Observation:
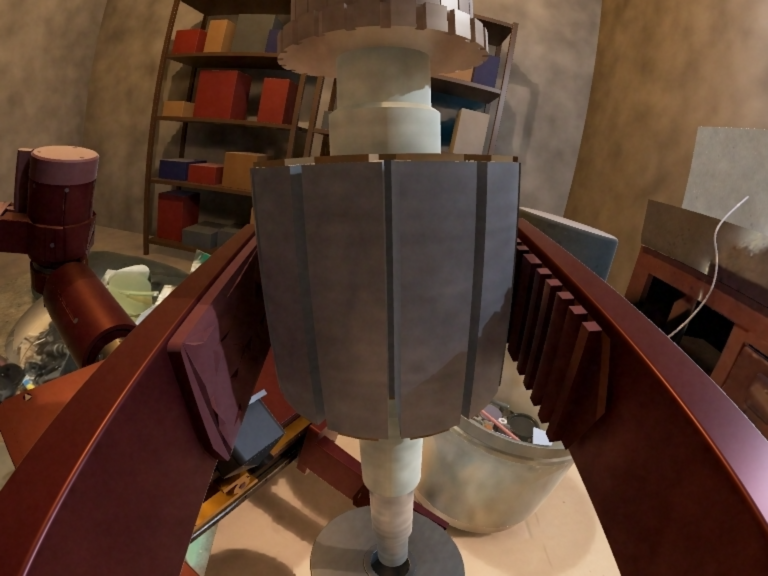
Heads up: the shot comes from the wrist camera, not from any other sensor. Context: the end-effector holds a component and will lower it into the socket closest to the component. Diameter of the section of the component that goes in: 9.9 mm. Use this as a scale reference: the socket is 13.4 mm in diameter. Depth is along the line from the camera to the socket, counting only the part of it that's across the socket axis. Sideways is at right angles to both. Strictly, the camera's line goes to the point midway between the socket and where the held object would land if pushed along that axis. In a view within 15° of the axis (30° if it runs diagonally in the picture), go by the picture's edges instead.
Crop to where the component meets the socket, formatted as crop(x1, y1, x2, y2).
crop(330, 476, 430, 576)
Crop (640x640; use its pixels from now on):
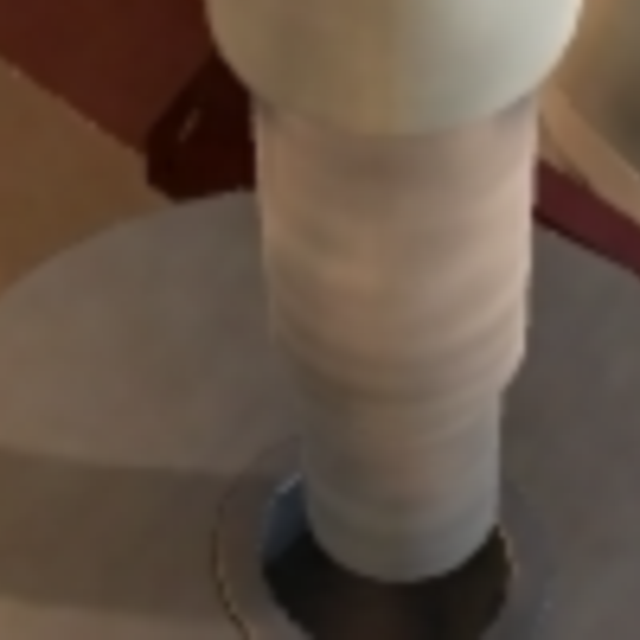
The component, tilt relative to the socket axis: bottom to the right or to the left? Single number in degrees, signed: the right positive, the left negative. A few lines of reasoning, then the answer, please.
Bottom at [401, 511]
30 mm back along its center line: [396, 204]
If it were straight, that would be at [537, 206]
The difference has a component of 129.6 px to the left
At about 22.32 px/mm, that's 129.6 / 22.32 = 5.8 mm
Its back end leans asin(5.8 / 30) = 11° that way, so its bottom points to the right
So: 11
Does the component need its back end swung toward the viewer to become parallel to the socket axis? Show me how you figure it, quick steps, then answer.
Bottom at [401, 511]
30 mm back along its center line: [396, 204]
If it were straight, that would be at [537, 206]
The difference has a component of 39.3 px toward the viewer
At about 16.96 px/mm, that's 39.3 / 16.96 = 2.3 mm
Its back end leans asin(2.3 / 30) = 4° that way, so its bottom points away from the viewer
So: No
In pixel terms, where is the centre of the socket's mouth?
[385, 557]
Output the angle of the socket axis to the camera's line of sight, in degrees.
30 deg
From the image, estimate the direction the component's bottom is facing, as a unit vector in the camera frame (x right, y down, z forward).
[0.02, 0.94, 0.35]
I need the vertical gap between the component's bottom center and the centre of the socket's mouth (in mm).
5.7 mm
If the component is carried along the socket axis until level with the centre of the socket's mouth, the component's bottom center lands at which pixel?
[380, 557]
